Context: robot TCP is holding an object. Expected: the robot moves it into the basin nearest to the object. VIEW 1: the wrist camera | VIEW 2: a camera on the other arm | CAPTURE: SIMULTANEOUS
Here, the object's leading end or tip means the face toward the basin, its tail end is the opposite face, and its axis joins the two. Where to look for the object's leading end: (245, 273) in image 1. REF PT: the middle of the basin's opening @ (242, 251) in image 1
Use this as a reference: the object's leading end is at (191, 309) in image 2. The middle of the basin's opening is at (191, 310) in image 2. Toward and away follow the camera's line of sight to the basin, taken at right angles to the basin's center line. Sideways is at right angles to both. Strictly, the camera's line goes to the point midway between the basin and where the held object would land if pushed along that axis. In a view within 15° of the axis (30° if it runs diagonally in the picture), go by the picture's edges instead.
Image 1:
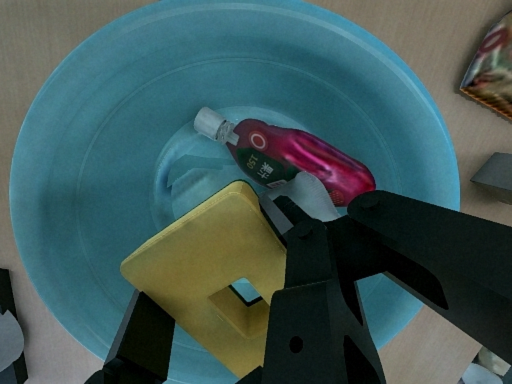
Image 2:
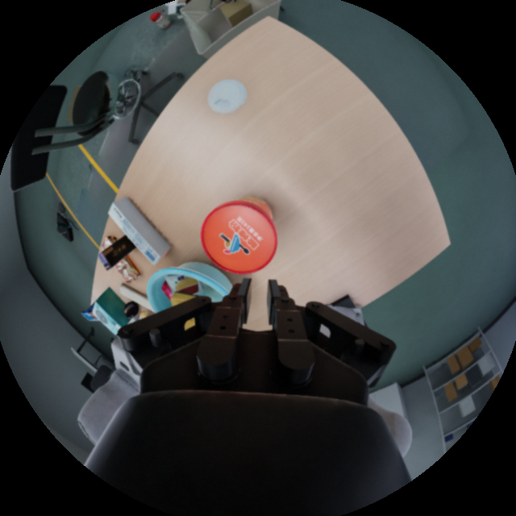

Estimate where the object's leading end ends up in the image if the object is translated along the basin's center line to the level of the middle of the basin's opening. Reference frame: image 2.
(192, 307)
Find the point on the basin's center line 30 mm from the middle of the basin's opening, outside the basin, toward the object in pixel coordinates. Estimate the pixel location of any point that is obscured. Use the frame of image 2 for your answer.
(186, 319)
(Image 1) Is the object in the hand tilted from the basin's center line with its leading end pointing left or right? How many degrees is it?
left, 0.1°
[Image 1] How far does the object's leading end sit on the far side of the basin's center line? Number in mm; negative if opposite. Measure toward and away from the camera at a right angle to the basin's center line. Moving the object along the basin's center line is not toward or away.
11
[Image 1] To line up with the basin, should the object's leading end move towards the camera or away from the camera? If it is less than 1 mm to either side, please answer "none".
towards
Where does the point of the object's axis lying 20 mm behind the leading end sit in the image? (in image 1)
(245, 301)
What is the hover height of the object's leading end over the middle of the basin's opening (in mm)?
6 mm
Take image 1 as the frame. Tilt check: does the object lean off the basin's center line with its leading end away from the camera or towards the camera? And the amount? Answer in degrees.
towards, 0.8°
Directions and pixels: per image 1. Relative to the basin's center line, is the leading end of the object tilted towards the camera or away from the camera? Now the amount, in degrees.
towards, 0.8°
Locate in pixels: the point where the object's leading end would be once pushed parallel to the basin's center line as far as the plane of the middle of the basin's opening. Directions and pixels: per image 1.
(245, 266)
